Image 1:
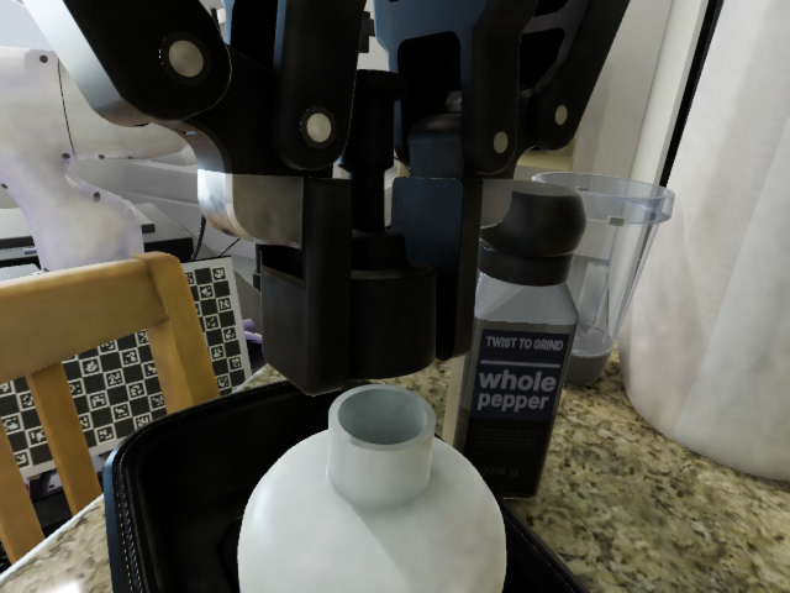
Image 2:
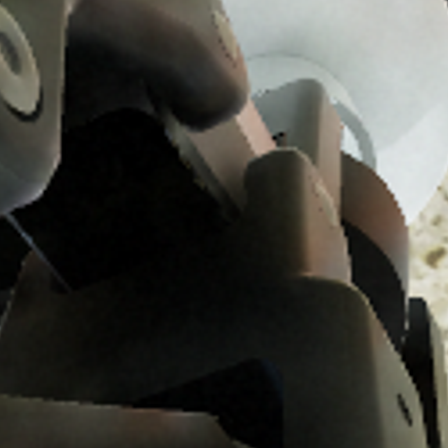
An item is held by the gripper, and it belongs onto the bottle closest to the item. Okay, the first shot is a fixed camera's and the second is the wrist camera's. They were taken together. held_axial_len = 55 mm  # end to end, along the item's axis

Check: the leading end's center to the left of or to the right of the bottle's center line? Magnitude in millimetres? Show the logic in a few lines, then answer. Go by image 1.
Leading end at (369, 356), bottle at (382, 414)
Gap along the axis ≈ 14.8 mm
Pushed straight on, it lands at (366, 414)
Its miss has a component of 15.9 px left
Scale that way ≈ 4.47 px/mm
Offset = 15.9 / 4.47 = 3.6 mm
Answer: 3.6 mm left

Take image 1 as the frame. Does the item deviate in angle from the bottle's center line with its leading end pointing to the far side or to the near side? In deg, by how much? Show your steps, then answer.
If it were straight, the item would be seen about 60° from end-on
It's seen about 71° from end-on
Its tail end leans 71 - 60 = 11° to the far side, so its leading end points to the near side
Answer: 11 degrees to the near side

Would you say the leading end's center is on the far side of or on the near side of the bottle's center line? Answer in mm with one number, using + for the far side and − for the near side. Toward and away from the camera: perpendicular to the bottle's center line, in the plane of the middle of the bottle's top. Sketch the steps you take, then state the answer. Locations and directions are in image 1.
Image 1: leading end at (369, 356), bottle at (382, 414)
Image 2: leading end at (297, 242), bottle at (287, 172)
Let g be the gap along the axis, d the offset away from image 1's camera, and s the offset to the right in image 1
s ≈ -3.6 mm
In image 1 it looks 11.6 mm out along the axis: 0.8 g + 0.59 d + 0.01 s = 11.6
In image 2 it looks -1.2 mm across the axis (right is positive): -0.9 d + 0.44 s = -1.2
Solving: g = 14.9 mm, d = -0.4 mm
Answer: -0.4

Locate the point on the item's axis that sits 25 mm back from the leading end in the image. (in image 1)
(368, 238)

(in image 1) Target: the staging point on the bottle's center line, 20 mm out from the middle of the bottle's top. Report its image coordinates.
(387, 334)

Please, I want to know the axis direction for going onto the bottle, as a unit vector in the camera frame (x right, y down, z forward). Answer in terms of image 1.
[-0.06, 0.92, 0.39]

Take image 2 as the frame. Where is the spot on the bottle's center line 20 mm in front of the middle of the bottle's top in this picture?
(304, 233)

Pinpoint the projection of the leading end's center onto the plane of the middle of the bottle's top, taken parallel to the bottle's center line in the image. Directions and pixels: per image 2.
(285, 197)

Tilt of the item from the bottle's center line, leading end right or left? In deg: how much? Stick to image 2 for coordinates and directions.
12 degrees right
